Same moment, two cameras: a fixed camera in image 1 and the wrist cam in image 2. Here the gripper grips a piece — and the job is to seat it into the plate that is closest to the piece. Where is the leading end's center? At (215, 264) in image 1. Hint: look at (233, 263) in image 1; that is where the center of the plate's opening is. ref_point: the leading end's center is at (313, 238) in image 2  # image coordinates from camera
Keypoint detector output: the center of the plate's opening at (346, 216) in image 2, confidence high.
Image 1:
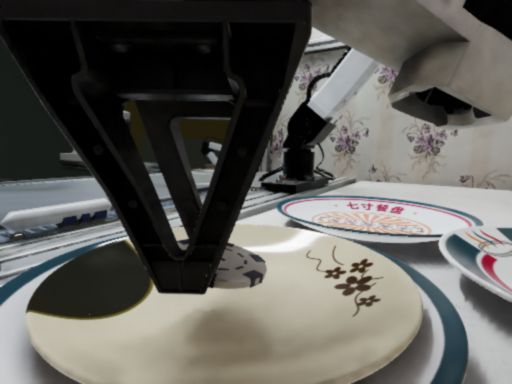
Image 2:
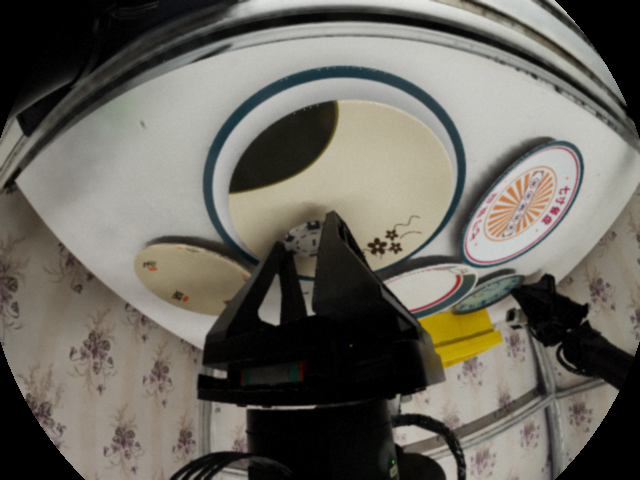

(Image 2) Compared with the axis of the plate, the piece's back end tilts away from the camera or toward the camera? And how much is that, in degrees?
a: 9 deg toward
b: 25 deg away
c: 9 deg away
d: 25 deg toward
c
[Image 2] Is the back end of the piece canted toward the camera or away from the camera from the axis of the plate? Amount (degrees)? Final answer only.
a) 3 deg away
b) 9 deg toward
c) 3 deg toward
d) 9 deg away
d
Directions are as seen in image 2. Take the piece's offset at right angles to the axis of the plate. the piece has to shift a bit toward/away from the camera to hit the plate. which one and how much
toward, 7.2 mm
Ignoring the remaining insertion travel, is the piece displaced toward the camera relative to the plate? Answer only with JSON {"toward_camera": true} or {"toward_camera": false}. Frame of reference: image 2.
{"toward_camera": false}
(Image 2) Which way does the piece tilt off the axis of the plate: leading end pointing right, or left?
left
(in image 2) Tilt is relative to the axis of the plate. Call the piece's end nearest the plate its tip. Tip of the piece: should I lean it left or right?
Right.
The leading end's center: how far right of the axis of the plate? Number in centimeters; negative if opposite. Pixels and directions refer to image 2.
-2.40
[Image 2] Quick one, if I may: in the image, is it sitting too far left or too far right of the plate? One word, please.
left
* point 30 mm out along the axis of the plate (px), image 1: (233, 200)
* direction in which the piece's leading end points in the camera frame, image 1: [-0.20, 0.97, 0.13]
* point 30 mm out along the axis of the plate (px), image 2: (354, 252)
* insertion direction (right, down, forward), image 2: [-0.07, -0.76, 0.64]
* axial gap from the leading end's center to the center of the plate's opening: 0.92 cm
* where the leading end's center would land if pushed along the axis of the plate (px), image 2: (312, 228)
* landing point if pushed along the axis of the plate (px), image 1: (215, 287)
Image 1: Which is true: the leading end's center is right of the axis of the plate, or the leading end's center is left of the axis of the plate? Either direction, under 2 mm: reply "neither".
left
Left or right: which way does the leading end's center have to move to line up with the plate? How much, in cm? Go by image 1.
right, 0.75 cm
